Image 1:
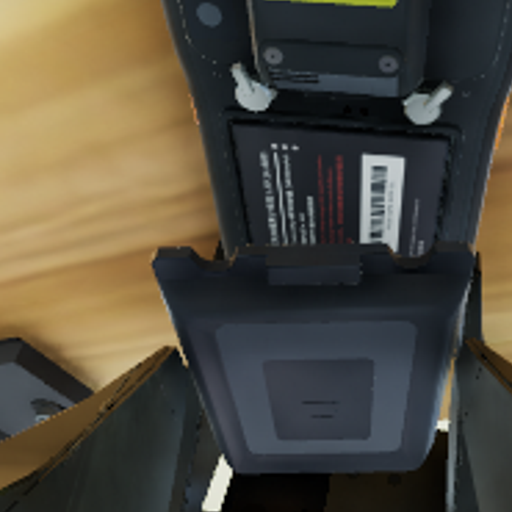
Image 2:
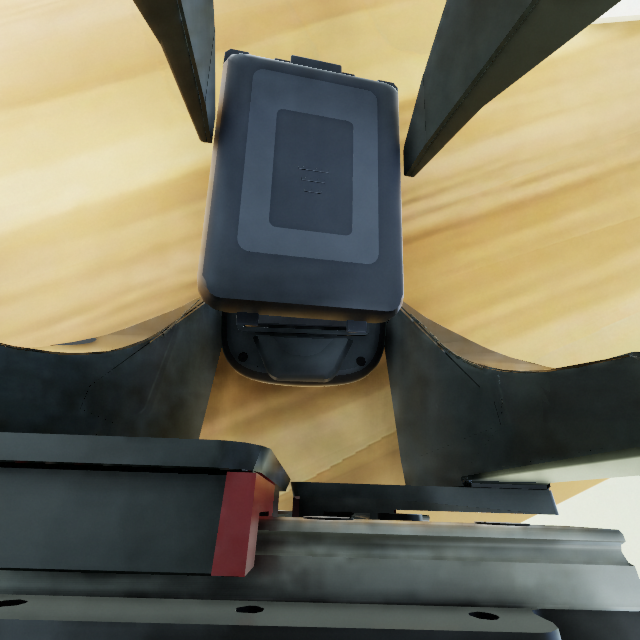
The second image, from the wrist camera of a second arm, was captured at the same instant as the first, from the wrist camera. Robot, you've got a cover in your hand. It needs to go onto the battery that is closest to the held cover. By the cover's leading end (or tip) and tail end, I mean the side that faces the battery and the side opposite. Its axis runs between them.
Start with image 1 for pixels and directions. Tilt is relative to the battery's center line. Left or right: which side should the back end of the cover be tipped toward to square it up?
Left
